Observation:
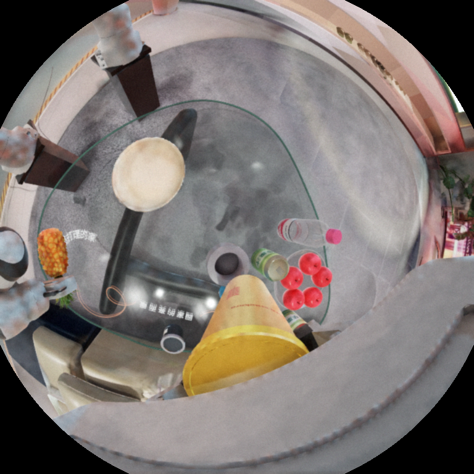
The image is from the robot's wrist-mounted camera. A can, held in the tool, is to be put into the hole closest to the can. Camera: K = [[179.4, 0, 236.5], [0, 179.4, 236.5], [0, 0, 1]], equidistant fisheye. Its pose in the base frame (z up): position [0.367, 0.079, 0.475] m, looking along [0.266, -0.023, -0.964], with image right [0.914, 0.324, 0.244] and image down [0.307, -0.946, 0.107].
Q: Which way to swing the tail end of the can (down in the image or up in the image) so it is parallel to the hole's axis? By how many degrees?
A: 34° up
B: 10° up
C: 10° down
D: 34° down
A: C
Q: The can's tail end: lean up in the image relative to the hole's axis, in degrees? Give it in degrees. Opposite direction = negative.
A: 10
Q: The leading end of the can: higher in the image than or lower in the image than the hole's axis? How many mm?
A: Can't tell exactly from this view: probably between 10.0 mm higher and 2.0 mm lower. A closer look or another angle would help.
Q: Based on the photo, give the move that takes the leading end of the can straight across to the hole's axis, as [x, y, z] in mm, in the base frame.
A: [11.8, 0.0, 0.0]
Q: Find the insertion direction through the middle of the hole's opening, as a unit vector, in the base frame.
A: [0.00, 0.00, -1.00]
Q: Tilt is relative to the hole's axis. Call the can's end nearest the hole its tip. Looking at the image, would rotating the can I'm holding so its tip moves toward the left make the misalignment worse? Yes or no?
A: No
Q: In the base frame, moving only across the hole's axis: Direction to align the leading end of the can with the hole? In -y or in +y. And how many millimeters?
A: Hard to tell from this view: probably between 8.0 mm -y and 3.0 mm +y. A closer look or another angle would help.
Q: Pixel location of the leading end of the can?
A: (245, 295)
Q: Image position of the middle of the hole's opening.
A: (228, 266)
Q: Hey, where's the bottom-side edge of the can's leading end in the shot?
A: (245, 315)
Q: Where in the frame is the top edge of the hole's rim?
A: (228, 252)
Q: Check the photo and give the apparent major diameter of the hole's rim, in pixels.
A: 28 px
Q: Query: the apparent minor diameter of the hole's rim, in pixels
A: 27 px
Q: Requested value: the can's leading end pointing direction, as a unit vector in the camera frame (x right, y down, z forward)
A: [0.04, 0.07, 1.00]
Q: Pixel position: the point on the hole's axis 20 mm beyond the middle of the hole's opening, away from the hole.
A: (230, 268)
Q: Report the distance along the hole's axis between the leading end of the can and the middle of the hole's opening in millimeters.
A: Hard to tell at this size: probably 159 to 206 mm. A closer look would settle it.
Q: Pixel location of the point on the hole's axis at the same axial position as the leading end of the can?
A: (252, 297)
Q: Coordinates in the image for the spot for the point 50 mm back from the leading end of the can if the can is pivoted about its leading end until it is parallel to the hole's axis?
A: (257, 310)
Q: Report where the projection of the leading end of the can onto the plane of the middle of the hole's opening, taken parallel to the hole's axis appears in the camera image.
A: (224, 265)
